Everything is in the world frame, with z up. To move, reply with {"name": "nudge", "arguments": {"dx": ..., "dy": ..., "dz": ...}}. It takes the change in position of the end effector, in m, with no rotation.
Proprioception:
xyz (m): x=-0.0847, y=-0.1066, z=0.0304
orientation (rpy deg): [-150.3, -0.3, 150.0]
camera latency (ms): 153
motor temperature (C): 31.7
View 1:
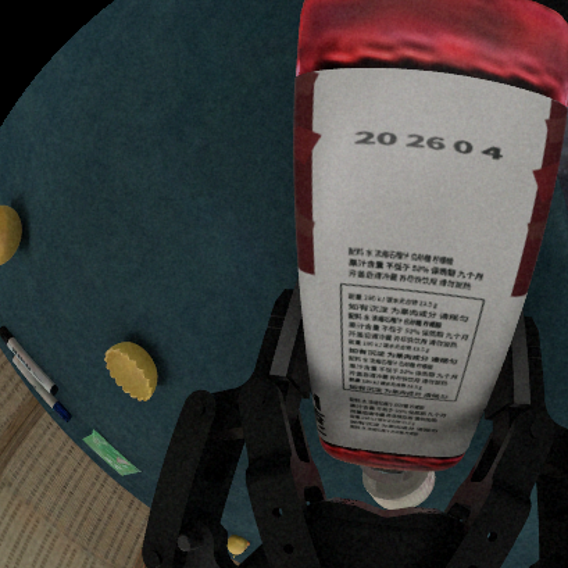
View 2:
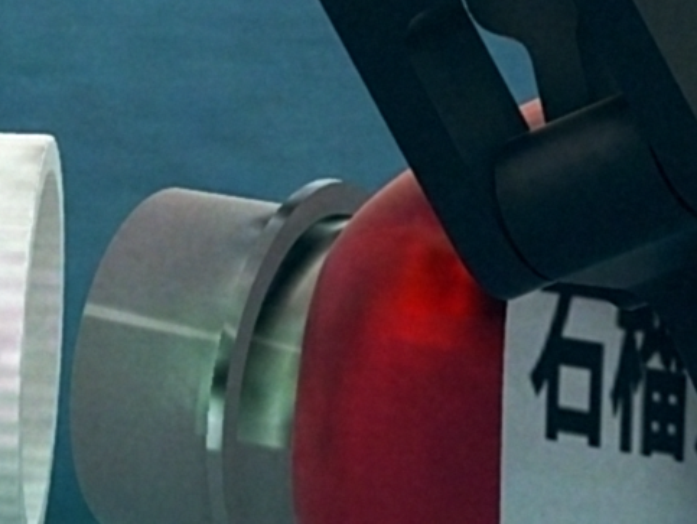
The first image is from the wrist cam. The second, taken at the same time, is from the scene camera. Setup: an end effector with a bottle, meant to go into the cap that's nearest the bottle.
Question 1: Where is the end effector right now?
x=-0.0847, y=-0.1066, z=0.0304
